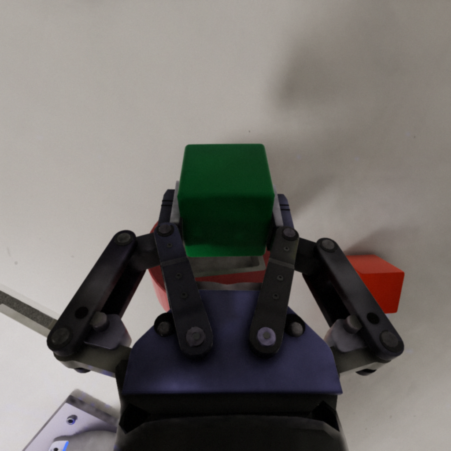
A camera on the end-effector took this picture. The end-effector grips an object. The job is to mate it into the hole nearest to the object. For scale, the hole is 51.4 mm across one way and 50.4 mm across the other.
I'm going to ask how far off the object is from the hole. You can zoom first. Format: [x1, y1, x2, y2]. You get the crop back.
[140, 150, 330, 340]
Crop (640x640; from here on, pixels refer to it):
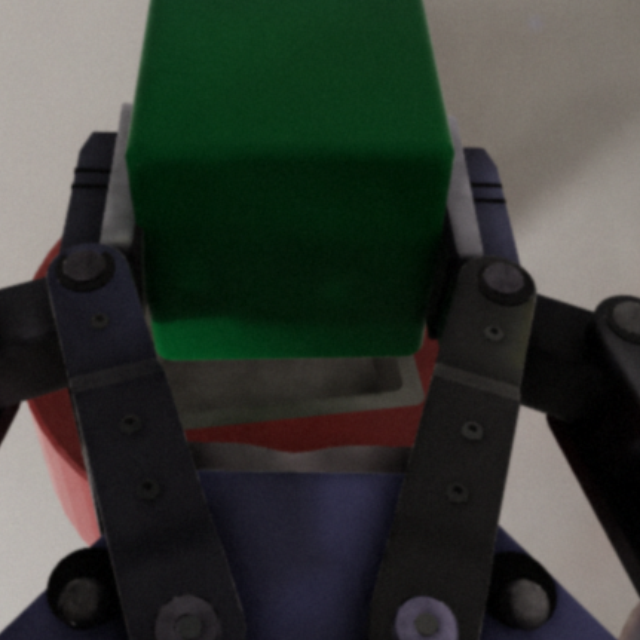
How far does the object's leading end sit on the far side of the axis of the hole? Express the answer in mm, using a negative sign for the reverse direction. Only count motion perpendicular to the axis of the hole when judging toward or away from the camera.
-8
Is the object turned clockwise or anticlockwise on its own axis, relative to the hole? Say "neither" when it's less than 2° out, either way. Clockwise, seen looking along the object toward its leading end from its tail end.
Clockwise
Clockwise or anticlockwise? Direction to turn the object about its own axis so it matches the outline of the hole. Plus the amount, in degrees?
Anticlockwise, 7°
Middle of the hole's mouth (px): [271, 309]
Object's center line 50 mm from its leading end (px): [287, 56]
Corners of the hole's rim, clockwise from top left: [154, 239], [359, 222], [405, 390], [164, 415]
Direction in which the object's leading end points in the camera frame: [0.00, 0.69, 0.72]
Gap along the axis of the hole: 23 mm
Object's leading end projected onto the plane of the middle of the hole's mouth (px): [285, 335]
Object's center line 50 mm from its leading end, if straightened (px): [292, 54]
